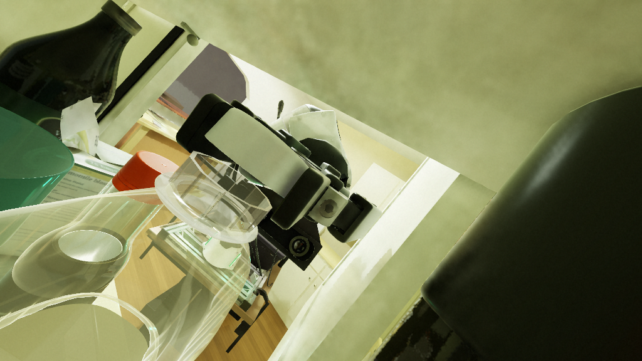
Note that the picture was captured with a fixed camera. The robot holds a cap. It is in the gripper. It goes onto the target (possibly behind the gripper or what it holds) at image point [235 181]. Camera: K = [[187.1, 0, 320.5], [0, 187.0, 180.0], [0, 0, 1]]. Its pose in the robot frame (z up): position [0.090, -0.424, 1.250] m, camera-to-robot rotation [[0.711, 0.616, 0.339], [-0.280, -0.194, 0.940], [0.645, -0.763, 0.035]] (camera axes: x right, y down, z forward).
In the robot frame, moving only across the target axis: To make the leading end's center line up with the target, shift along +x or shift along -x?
-x

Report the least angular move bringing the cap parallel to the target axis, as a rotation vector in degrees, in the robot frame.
[6, 0, 0]

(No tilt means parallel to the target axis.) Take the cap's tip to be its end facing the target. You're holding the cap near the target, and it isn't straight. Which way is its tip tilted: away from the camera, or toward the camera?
toward

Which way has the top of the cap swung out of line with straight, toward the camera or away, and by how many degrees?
Away from the camera, 6°

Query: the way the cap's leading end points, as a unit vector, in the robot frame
[0.00, -0.11, -0.99]

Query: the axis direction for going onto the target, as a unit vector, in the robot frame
[0.00, 0.00, -1.00]

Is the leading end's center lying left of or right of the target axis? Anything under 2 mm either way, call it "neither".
right

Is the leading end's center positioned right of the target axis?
yes

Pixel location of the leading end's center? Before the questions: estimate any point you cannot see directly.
(252, 171)

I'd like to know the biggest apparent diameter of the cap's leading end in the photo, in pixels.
111

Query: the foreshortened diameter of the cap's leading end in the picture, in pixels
5

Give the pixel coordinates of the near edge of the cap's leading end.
(251, 175)

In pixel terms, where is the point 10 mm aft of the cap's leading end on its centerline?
(269, 152)

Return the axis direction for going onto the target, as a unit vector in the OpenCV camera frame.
[-0.65, 0.76, -0.03]

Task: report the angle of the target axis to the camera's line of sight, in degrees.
76

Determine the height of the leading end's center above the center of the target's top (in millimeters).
6.6

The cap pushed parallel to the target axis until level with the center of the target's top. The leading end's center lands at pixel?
(241, 184)

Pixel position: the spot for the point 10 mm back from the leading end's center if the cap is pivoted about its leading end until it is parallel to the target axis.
(269, 152)
